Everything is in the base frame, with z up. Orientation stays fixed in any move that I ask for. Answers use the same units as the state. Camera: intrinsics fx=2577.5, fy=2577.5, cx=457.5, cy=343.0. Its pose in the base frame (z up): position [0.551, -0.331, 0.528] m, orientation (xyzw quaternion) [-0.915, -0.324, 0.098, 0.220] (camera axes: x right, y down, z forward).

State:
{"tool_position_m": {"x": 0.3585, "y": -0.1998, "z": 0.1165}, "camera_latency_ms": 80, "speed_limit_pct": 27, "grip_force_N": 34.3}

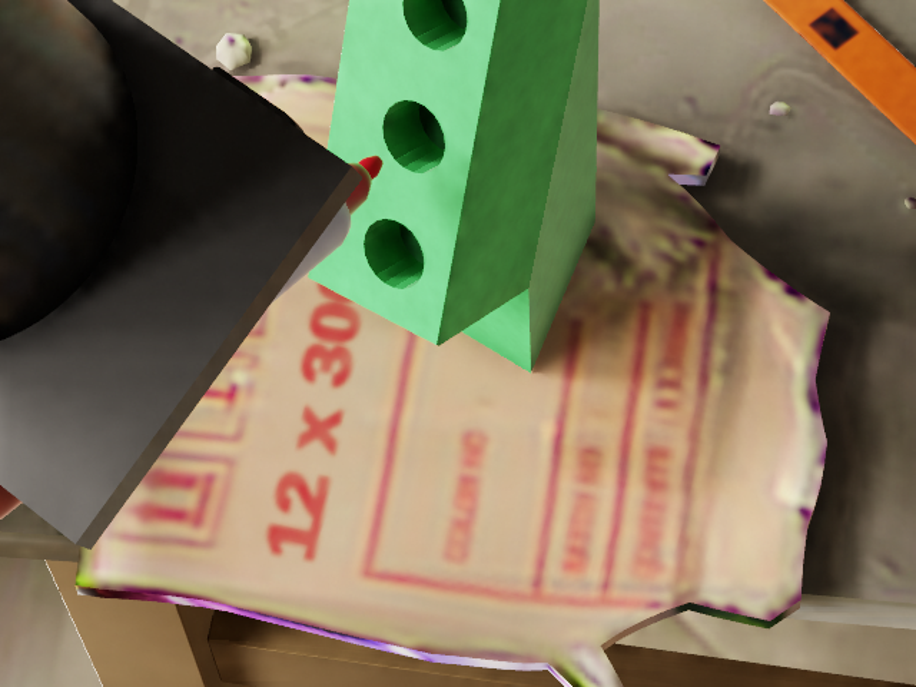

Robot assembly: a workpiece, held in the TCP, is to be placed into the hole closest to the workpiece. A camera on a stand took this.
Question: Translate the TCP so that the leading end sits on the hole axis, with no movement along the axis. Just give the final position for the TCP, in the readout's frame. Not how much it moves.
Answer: {"x": 0.3589, "y": -0.1988, "z": 0.1182}
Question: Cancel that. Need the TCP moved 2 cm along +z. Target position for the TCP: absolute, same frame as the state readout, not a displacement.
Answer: {"x": 0.3585, "y": -0.1998, "z": 0.1365}
